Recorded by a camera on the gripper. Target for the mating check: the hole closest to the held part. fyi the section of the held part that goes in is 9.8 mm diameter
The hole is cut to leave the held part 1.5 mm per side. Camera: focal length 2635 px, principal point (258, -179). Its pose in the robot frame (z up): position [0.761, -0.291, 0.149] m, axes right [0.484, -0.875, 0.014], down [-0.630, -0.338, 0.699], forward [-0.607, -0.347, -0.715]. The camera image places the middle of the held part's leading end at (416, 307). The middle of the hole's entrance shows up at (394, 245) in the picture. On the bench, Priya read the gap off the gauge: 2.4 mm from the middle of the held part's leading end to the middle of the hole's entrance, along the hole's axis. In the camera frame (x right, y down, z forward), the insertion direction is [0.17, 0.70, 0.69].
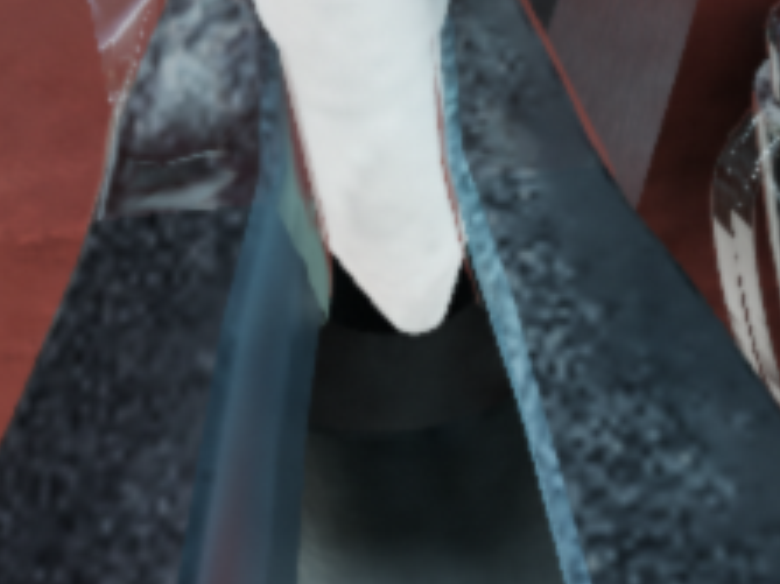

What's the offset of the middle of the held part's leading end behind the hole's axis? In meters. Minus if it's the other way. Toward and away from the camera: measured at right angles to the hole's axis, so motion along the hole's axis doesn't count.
-0.006
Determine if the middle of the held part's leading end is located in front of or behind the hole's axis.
in front
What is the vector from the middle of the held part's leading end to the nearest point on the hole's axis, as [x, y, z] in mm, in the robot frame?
[-0.8, 1.0, -6.4]
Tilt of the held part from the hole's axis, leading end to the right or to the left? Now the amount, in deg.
0 deg
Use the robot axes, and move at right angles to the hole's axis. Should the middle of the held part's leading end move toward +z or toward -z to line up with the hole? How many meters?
0.006 m -z
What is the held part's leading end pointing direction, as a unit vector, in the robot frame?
[-0.79, -0.62, -0.01]
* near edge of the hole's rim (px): (413, 331)
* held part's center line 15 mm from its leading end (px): (384, 150)
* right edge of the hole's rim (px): (497, 223)
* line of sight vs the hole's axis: 37 deg
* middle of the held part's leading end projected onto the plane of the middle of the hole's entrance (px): (421, 331)
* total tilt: 1 deg
